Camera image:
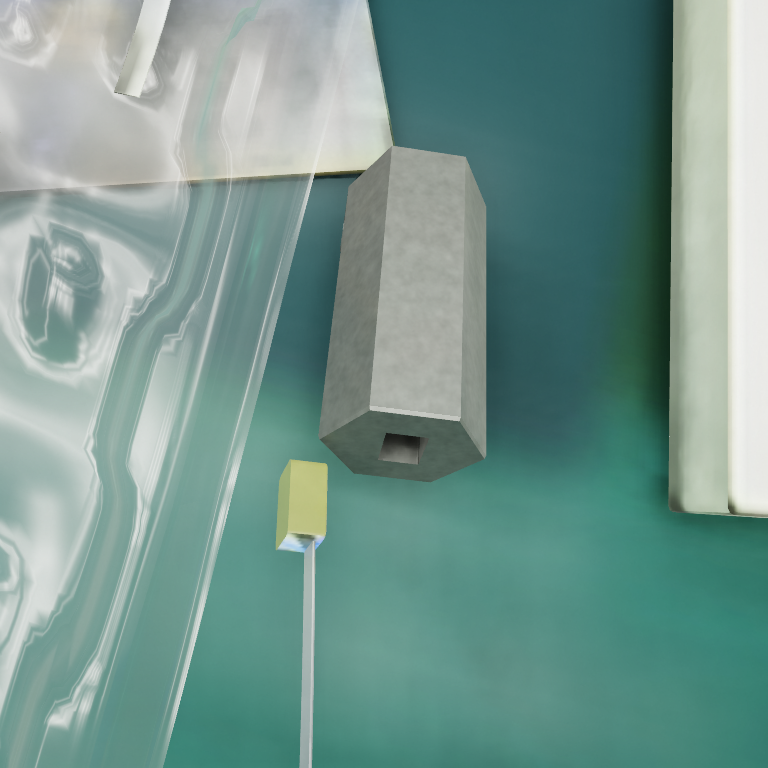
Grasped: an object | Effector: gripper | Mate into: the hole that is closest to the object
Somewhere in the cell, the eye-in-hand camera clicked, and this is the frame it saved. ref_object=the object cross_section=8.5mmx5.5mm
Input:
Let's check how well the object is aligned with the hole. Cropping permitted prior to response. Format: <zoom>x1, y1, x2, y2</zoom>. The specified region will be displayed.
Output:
<zoom>80, 398, 450, 768</zoom>
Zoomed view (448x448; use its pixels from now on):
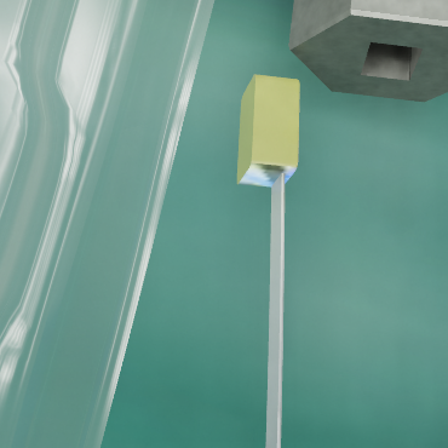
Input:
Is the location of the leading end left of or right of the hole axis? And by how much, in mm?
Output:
left, 14 mm
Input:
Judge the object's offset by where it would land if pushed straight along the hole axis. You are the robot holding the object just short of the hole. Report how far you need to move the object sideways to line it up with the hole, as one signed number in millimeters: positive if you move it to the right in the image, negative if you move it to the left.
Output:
+14 mm
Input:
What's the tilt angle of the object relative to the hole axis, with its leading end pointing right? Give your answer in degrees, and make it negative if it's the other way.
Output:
-4.7
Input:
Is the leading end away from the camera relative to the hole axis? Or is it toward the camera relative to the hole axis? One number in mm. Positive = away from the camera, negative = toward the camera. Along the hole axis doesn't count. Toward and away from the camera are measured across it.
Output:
3
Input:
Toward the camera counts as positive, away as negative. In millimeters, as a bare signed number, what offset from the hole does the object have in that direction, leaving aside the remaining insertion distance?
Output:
-3
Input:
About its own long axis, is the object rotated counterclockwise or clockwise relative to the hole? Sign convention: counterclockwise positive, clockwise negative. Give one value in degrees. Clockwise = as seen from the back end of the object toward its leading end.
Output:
-10.6
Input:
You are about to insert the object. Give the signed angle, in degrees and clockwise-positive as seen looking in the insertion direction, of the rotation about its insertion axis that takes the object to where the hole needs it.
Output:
-10.6°
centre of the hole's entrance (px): (390, 62)
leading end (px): (270, 87)
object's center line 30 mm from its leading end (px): (260, 343)
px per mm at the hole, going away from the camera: 3.6
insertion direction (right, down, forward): [0.07, -0.86, 0.51]
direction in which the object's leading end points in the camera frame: [-0.01, -0.87, 0.49]
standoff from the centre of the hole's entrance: 3 mm
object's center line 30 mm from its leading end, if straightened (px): (237, 342)
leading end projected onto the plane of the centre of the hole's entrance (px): (273, 63)
